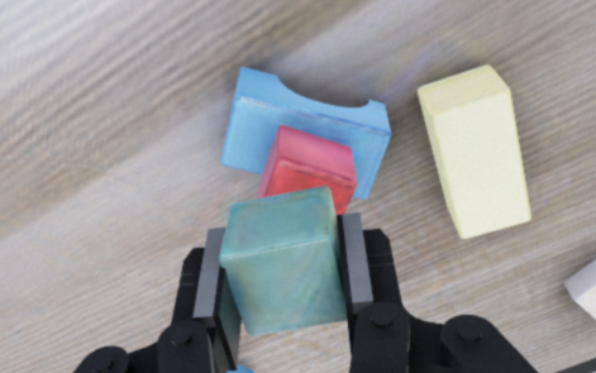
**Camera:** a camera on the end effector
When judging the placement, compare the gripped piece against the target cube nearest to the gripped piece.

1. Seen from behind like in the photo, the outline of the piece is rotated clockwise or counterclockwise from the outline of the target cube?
counterclockwise
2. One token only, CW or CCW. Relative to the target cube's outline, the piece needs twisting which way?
CW
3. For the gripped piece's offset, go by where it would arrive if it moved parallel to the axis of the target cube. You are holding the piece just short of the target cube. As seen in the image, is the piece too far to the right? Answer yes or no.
No
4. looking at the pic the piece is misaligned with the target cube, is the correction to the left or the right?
to the right
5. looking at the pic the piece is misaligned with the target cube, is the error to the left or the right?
to the left
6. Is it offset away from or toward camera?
Toward
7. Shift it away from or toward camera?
Away
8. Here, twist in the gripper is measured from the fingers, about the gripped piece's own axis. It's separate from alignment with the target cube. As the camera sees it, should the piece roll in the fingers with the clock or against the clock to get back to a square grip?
with the clock
